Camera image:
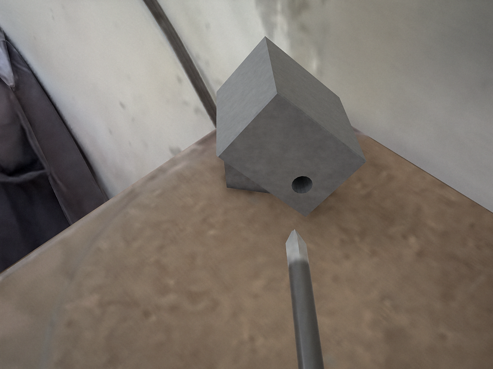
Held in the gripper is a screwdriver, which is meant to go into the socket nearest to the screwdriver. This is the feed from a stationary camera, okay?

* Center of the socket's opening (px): (302, 184)
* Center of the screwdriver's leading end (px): (294, 231)
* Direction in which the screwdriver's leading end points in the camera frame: [-0.01, -0.59, 0.81]

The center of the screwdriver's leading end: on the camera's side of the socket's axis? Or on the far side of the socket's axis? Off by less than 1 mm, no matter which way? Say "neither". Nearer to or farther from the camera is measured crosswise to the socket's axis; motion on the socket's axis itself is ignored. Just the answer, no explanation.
Camera's side
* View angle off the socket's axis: 35°
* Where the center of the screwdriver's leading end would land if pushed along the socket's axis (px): (284, 176)

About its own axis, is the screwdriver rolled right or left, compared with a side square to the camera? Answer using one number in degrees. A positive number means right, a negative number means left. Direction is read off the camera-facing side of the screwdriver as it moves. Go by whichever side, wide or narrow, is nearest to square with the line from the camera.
-35

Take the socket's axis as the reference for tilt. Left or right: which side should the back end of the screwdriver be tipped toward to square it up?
Right

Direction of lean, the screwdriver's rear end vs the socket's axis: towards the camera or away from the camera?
Away

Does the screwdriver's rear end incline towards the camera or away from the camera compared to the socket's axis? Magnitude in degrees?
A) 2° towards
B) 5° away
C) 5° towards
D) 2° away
D
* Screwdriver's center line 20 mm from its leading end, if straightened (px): (303, 283)
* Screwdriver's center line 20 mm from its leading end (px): (301, 286)
